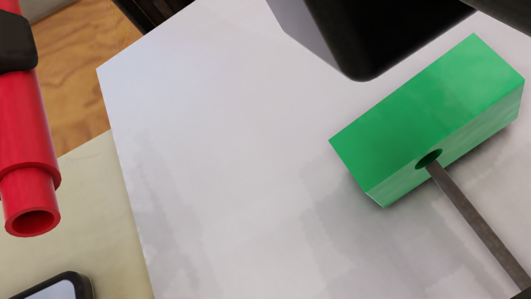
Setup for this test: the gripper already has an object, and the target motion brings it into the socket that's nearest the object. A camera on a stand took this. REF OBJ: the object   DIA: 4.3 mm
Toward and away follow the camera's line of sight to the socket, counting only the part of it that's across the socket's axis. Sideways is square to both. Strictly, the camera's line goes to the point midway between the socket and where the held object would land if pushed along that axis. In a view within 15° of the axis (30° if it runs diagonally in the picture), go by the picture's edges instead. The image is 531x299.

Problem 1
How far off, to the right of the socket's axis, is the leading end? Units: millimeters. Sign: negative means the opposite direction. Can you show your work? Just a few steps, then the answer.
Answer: Leading end at (430, 163), socket at (428, 159)
Gap along the axis ≈ 1.4 mm
Pushed straight in, it lands at (427, 160)
Its miss has a component of 1.3 px to the left
Scale that way ≈ 3.3 px/mm
Offset = 1.3 / 3.3 = 0.4 mm
Answer: -0.4

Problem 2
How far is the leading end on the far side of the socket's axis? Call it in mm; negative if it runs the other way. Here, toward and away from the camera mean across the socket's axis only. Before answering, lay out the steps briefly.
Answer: Leading end at (430, 163), socket at (428, 159)
Gap along the axis ≈ 1.4 mm
Pushed straight in, it lands at (427, 160)
Its miss has a component of 0.5 px further from the camera
Scale that way ≈ 0.88 px/mm
Offset = 0.5 / 0.88 = 0.6 mm
Answer: 0.6

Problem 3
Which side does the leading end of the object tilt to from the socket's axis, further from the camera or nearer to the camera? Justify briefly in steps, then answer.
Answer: If it were straight, the object would be seen about 75° from end-on
It's seen about 83° from end-on
Its rear end leans 83 - 75 = 8° further from the camera, so its leading end points nearer to the camera
Answer: Nearer

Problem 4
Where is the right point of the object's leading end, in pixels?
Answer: (436, 159)

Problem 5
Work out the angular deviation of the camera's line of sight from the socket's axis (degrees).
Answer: 74 deg

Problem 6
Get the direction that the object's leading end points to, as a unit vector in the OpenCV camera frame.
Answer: [-0.50, -0.79, 0.35]

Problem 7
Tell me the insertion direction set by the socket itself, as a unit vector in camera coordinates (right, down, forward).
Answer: [-0.45, -0.75, 0.48]

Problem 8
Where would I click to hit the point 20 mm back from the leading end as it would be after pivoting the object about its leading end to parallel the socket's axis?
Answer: (474, 216)
